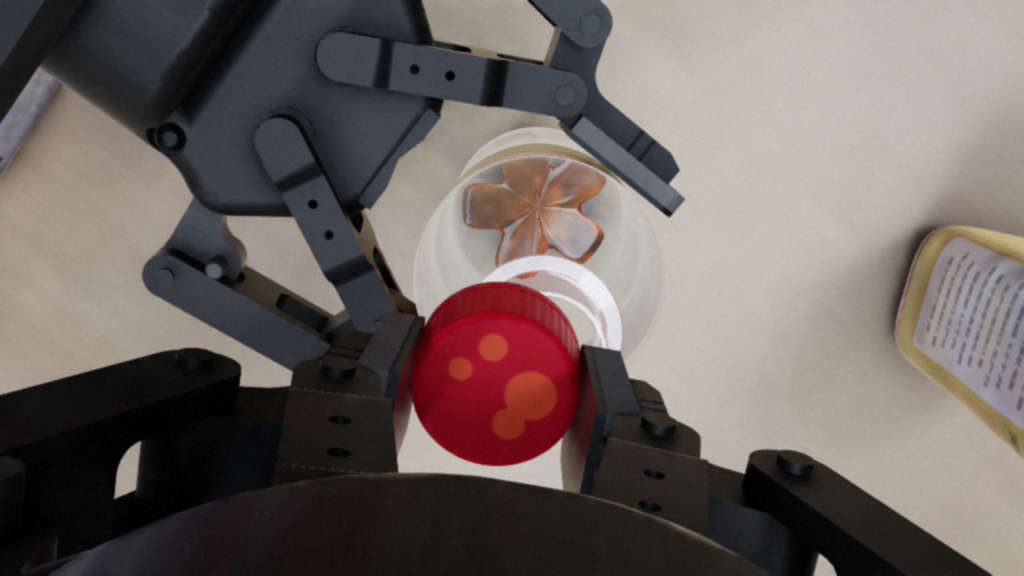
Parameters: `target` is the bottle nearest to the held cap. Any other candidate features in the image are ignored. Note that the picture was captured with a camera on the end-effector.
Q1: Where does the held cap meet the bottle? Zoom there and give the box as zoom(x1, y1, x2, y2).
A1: zoom(290, 140, 670, 520)
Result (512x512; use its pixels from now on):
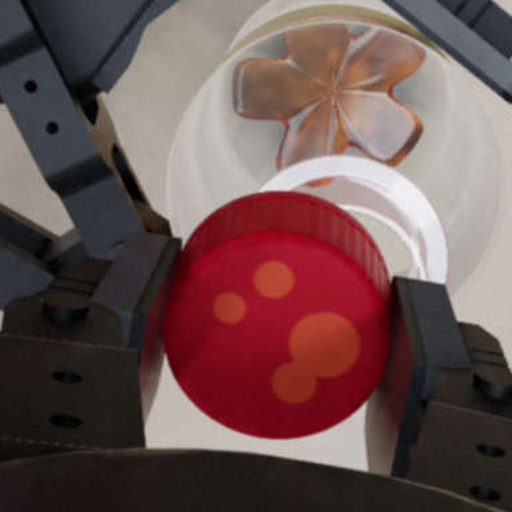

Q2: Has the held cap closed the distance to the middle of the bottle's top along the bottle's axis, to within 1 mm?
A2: no
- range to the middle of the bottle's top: 20.1 cm
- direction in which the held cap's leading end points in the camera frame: [0.05, -0.32, 0.95]
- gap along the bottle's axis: 5.3 mm
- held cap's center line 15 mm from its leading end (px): (274, 338)

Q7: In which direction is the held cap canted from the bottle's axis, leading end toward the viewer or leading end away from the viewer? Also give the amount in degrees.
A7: toward, 7.1°

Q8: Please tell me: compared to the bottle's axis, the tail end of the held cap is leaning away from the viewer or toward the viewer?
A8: away
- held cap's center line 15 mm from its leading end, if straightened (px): (276, 324)
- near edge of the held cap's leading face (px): (292, 190)
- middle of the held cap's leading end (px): (282, 293)
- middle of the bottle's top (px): (340, 289)

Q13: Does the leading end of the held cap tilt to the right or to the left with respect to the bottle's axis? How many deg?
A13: right, 0.1°
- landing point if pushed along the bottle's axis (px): (283, 282)
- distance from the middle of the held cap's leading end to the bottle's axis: 7.8 mm
